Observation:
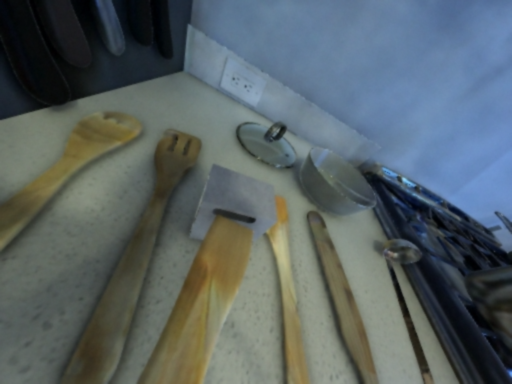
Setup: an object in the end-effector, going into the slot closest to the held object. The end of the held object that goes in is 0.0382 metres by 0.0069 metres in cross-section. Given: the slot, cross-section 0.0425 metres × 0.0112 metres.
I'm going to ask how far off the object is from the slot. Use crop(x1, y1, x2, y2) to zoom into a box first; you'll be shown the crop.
crop(140, 134, 390, 384)
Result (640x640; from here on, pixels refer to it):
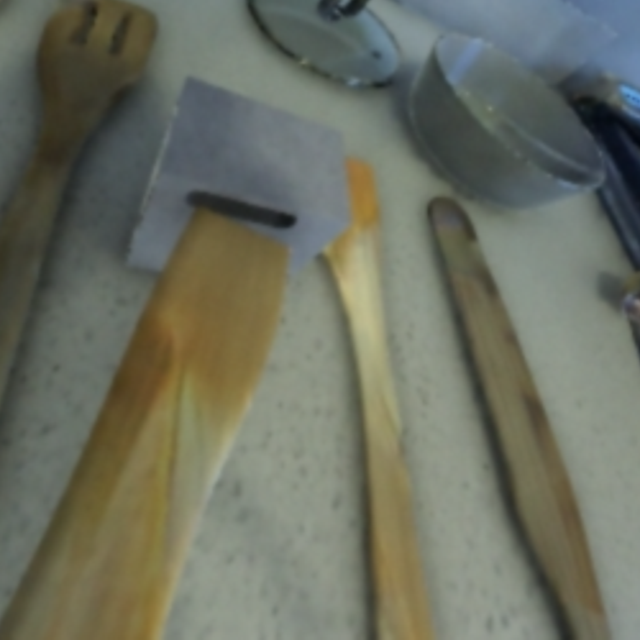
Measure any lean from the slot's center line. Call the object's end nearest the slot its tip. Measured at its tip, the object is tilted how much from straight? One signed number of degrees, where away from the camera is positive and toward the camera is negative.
+24°
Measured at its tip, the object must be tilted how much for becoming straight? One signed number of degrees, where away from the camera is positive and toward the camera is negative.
-24°
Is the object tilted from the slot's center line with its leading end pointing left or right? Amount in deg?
6 degrees right
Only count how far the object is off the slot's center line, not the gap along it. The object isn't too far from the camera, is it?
Yes, it is.
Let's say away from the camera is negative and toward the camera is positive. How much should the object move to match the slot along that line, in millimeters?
+2.9 mm
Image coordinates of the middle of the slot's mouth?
(242, 211)
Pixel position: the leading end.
(243, 229)
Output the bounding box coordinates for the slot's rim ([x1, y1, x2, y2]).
[185, 191, 296, 228]
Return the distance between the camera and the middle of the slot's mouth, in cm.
14.8 cm
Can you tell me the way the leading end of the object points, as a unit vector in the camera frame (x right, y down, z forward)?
[0.05, -0.40, 0.91]
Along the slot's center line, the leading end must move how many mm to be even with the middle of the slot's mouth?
6.0 mm
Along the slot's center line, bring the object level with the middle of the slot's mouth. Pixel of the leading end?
(245, 215)
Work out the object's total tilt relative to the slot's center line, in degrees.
25
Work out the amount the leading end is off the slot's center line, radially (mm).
3.1
